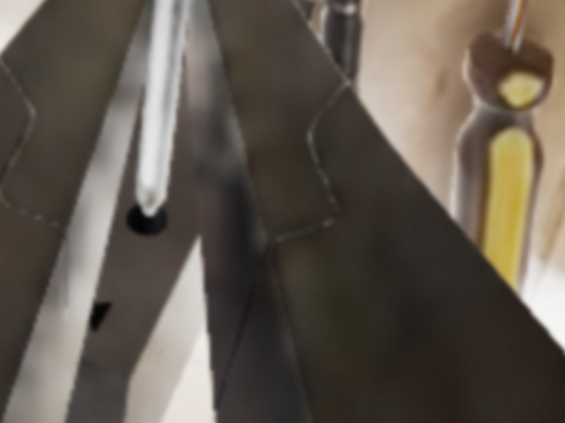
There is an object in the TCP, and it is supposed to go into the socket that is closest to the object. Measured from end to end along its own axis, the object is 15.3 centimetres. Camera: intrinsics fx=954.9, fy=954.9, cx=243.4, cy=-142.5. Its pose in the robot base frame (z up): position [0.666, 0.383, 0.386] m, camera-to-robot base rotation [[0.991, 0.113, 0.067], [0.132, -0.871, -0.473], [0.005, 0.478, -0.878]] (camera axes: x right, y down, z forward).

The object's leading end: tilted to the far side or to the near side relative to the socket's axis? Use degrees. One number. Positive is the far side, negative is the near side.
4.6
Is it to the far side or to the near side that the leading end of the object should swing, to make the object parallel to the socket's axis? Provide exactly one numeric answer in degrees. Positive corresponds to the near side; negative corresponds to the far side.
4.6
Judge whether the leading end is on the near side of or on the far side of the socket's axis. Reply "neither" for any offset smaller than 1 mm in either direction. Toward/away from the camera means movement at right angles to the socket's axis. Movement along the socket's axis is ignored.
near side
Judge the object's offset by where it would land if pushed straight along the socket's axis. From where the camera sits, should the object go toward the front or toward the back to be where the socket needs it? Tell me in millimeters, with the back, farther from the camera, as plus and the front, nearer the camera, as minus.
+4.6 mm
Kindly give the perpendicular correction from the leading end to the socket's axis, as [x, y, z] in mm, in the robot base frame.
[0.0, 0.0, -4.6]
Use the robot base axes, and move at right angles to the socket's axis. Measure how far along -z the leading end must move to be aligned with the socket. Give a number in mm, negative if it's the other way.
4.6
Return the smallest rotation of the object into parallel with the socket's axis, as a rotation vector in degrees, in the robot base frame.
[-5, 0, 0]
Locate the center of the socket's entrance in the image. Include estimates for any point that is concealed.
(147,219)
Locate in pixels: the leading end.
(148,210)
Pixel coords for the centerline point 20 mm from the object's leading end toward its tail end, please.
(161,118)
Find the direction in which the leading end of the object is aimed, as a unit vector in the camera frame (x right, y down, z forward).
[-0.14, 0.83, 0.54]
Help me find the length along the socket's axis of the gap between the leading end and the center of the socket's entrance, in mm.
7.2
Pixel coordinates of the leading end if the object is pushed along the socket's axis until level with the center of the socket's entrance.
(144,244)
